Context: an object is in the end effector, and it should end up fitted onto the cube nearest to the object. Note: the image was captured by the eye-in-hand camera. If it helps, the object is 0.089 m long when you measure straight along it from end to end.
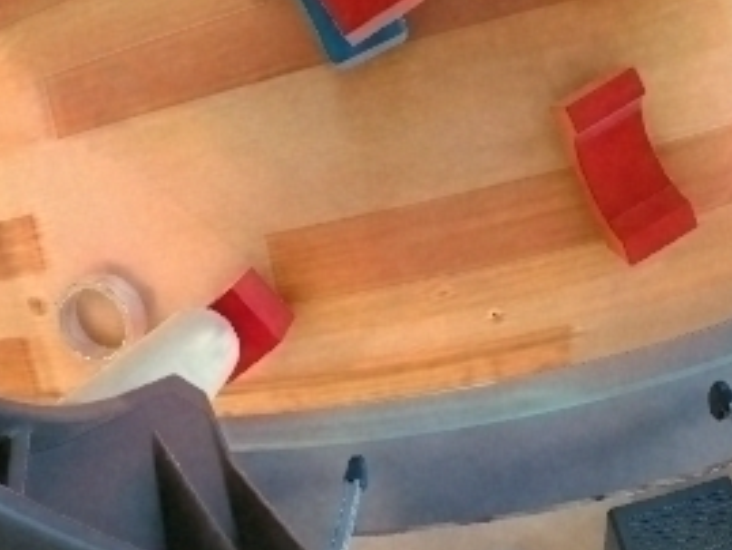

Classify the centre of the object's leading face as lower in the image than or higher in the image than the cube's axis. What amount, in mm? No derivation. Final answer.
3 mm higher

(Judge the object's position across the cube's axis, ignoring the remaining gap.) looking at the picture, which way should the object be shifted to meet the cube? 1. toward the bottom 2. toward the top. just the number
1

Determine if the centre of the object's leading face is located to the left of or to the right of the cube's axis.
left

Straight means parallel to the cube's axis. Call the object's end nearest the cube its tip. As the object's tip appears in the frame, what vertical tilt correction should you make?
Tip tilted up

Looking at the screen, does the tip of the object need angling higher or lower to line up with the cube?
Higher

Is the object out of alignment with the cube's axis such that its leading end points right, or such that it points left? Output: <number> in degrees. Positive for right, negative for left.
-3

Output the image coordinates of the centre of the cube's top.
(229, 337)

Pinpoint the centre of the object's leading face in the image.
(199, 346)

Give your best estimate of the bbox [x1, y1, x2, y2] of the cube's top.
[178, 286, 282, 386]

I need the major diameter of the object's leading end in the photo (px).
82

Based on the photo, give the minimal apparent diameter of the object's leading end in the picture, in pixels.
76

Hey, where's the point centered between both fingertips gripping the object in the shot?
(142, 418)

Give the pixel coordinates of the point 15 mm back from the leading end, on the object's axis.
(186, 359)

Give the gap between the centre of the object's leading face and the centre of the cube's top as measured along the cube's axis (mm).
19

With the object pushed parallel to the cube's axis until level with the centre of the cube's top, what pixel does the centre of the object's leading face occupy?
(215, 328)
